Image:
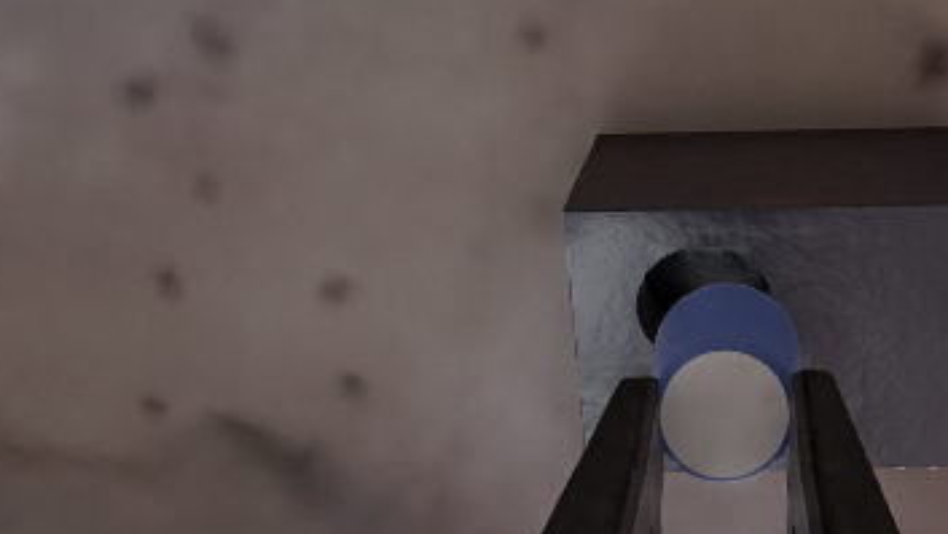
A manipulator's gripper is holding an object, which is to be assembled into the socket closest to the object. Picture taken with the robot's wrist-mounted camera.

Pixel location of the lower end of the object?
[726, 354]
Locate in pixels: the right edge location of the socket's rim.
[772, 311]
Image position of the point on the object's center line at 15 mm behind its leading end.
[724, 412]
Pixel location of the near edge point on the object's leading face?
[731, 282]
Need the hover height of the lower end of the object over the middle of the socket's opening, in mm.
13.3 mm
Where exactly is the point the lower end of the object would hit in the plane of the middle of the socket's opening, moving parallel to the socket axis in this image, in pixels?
[729, 295]
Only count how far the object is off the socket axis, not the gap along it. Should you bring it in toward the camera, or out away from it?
Out away from it
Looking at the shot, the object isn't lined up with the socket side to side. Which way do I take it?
Left
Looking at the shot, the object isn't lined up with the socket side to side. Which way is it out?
Right
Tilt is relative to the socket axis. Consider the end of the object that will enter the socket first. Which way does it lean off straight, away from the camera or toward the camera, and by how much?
Away from the camera, 14°
